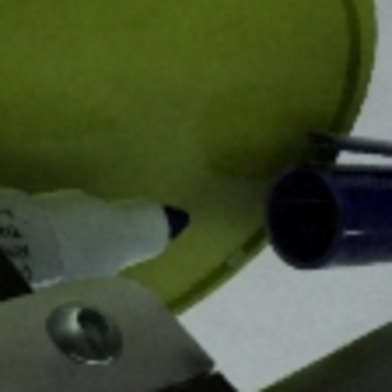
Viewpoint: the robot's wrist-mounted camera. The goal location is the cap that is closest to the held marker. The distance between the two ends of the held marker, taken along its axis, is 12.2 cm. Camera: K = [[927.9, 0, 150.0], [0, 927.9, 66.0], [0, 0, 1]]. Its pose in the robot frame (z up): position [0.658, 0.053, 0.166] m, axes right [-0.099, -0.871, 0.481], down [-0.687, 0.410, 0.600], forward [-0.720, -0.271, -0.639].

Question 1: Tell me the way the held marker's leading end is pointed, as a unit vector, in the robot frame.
[-0.58, -0.80, -0.17]
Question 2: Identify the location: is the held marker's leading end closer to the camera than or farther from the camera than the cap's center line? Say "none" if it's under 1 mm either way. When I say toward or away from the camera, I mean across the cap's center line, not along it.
none
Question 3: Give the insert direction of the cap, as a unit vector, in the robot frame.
[-0.60, -0.80, 0.01]
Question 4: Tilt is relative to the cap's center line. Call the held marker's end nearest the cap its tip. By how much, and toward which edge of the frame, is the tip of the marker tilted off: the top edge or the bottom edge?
7.7° toward the top edge
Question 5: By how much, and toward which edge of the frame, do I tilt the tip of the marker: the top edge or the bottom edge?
7.7° toward the bottom edge
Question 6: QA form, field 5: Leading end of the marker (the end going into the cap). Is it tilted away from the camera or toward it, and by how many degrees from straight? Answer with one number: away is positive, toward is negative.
6.8°
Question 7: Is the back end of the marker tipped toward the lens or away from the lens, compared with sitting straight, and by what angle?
Toward the lens, 6.8°
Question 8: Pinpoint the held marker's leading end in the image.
[186, 218]
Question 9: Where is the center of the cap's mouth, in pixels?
[301, 215]
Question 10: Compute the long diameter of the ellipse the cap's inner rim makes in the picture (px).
92
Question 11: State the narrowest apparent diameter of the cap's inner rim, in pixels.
70
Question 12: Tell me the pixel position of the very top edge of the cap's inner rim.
[299, 169]
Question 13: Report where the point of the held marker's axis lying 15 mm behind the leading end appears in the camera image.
[103, 237]
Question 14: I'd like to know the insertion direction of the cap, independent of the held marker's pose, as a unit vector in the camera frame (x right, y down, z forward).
[0.76, 0.09, 0.64]
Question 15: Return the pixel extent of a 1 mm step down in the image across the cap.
7.0
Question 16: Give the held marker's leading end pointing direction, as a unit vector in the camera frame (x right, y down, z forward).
[0.67, -0.03, 0.74]
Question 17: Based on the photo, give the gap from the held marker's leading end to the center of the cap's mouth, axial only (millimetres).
23.0
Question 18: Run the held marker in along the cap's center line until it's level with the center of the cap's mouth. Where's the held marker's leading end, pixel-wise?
[303, 215]
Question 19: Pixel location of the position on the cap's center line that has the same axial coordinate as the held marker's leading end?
[184, 218]
